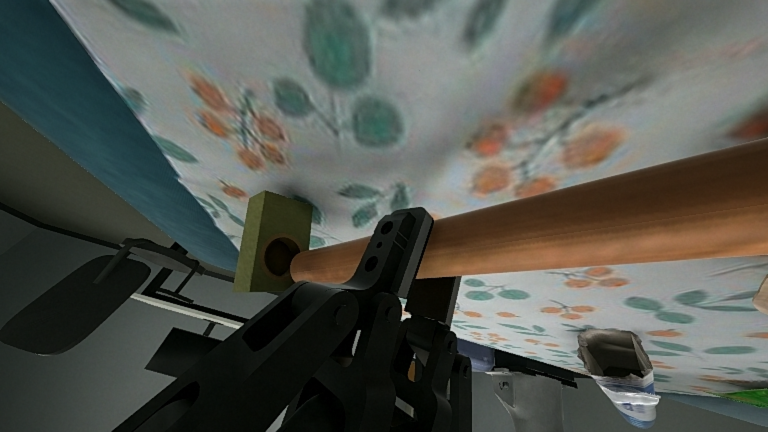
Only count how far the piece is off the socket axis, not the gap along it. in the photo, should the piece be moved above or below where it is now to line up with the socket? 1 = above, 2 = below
1
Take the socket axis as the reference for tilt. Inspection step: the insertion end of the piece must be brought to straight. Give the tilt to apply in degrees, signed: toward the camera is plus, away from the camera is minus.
4°
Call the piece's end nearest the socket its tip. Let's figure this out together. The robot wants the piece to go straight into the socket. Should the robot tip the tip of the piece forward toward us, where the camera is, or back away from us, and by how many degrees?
Forward toward us, 4 degrees.
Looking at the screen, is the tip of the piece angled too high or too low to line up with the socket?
Too low
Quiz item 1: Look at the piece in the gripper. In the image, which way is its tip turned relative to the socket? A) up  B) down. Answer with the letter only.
B
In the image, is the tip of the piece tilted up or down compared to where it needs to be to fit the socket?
down
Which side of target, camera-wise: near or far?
Far.
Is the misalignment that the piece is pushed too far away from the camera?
Yes
